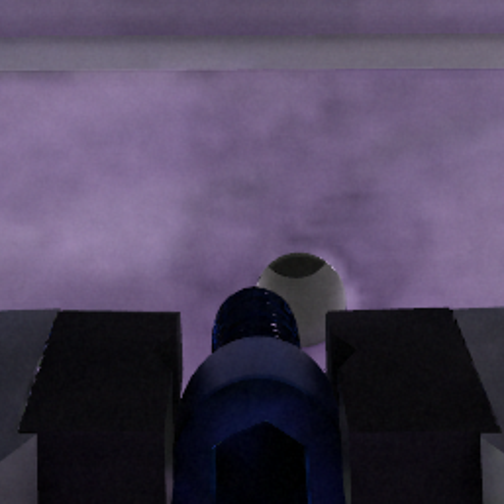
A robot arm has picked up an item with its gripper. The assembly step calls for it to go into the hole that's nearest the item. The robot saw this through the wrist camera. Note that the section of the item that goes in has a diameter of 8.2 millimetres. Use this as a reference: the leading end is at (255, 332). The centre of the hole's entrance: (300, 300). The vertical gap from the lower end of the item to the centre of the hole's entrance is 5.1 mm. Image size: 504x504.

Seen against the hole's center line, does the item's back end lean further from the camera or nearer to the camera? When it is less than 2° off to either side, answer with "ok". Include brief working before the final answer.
Leading end at (255, 332)
20 mm back along its center line: (257, 433)
If it were straight, that would be at (256, 481)
The difference has a component of 45.4 px nearer to the camera
At about 13.97 px/mm, that's 45.4 / 13.97 = 3.2 mm
Its back end leans asin(3.2 / 20) = 9° that way, so its leading end points further from the camera
=> Nearer
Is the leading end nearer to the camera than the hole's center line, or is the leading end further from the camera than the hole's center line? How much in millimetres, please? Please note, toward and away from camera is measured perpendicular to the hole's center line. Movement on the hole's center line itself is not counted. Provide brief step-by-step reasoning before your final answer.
Leading end at (255, 332), hole at (300, 300)
Gap along the axis ≈ 5.1 mm
Pushed straight in, it lands at (254, 303)
Its miss has a component of 2.5 px further from the camera
Scale that way ≈ 10.31 px/mm
Offset = 2.5 / 10.31 = 0.2 mm
=> Further, 0.2 mm
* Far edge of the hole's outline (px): (303, 347)
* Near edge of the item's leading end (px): (252, 284)
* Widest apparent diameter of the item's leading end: 97 px
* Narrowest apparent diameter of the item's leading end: 85 px
